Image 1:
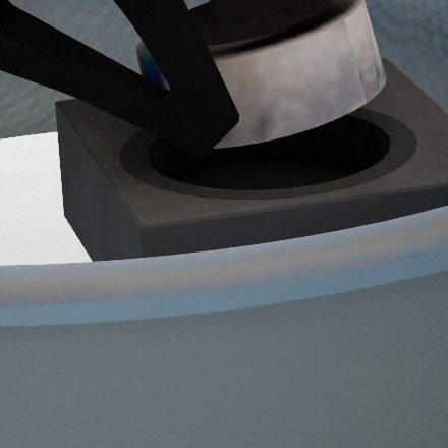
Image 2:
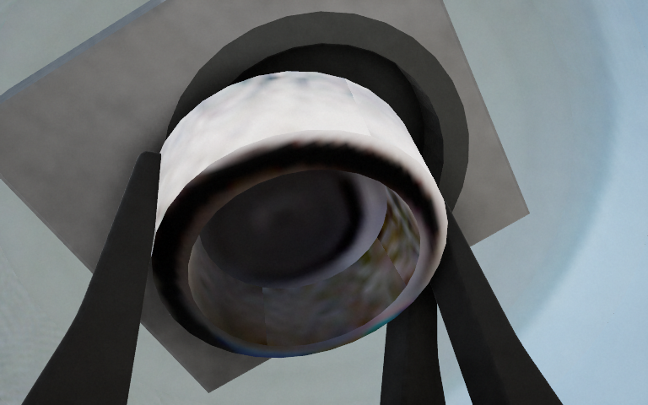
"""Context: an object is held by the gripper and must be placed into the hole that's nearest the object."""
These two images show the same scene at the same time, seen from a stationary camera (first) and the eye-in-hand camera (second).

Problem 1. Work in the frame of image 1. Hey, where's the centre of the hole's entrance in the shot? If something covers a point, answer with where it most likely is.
(267, 148)
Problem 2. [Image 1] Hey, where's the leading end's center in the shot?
(268, 103)
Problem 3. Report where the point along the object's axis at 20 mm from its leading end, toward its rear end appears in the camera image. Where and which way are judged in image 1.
(248, 22)
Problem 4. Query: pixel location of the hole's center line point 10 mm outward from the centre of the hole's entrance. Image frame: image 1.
(265, 106)
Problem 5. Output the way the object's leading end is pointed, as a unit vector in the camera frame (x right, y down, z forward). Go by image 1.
[0.25, 0.91, 0.32]
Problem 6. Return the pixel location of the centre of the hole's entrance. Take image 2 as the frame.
(322, 173)
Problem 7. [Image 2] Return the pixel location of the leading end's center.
(289, 197)
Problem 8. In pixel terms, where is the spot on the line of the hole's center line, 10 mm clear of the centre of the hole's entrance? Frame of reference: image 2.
(330, 192)
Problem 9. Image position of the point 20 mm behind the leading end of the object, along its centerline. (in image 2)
(306, 261)
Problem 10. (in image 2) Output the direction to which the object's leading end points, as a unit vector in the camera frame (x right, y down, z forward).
[-0.20, -0.59, 0.79]
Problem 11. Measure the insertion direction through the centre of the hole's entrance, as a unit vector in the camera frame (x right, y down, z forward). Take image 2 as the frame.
[-0.18, -0.44, 0.88]
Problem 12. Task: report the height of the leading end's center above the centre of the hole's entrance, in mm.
8 mm
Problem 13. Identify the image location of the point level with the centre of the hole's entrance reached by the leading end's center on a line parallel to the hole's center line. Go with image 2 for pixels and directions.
(285, 181)
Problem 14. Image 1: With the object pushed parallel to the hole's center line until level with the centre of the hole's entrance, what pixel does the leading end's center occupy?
(269, 135)
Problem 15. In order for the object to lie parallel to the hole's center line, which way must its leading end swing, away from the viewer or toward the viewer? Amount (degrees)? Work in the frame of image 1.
away, 1 deg
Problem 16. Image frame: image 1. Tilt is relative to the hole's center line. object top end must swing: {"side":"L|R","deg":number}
{"side":"R","deg":10}
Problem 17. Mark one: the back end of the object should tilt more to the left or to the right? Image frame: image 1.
right
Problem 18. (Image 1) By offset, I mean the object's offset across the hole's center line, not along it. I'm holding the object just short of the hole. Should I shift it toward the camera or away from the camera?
I should shift it toward the camera.
